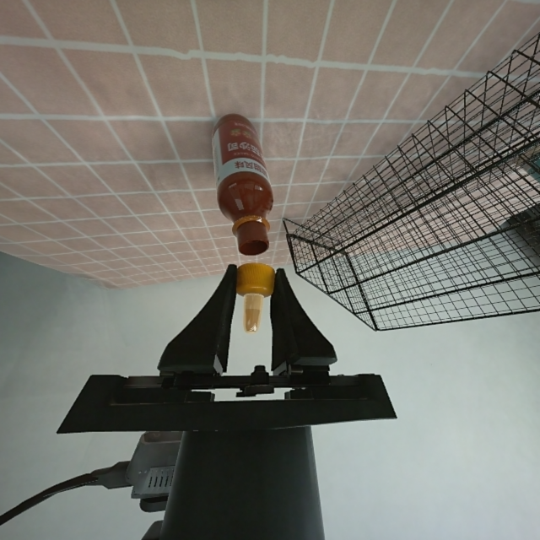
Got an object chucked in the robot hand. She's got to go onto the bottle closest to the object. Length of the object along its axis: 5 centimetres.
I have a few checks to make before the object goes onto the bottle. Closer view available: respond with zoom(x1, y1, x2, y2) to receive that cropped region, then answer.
zoom(180, 210, 350, 380)
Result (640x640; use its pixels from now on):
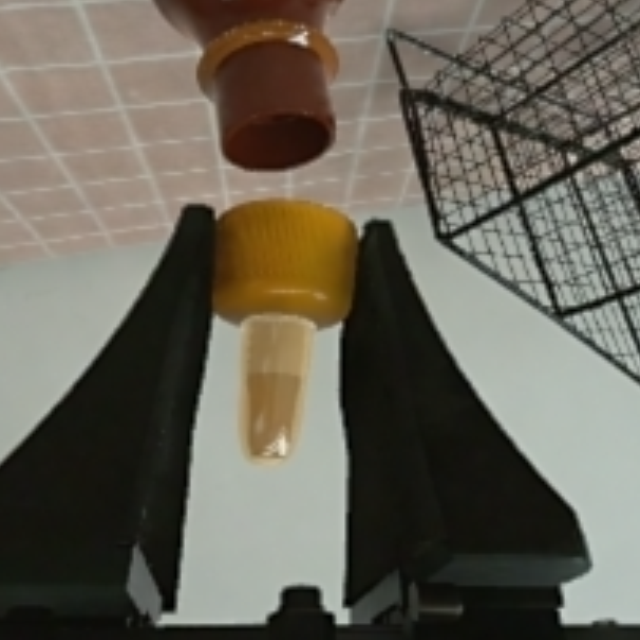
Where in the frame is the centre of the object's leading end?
(286, 230)
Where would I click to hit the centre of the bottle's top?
(279, 144)
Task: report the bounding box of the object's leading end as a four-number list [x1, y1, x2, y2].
[214, 197, 358, 256]
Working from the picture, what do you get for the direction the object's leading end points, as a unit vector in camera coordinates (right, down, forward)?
[0.02, -0.91, 0.41]
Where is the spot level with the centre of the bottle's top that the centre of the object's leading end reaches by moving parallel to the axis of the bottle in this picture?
(278, 180)
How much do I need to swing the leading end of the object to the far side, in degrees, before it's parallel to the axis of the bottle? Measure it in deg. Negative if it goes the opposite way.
-1.7
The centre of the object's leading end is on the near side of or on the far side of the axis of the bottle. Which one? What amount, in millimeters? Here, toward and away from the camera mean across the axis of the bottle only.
far side, 16.0 mm
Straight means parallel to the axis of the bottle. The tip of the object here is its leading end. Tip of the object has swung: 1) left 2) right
2
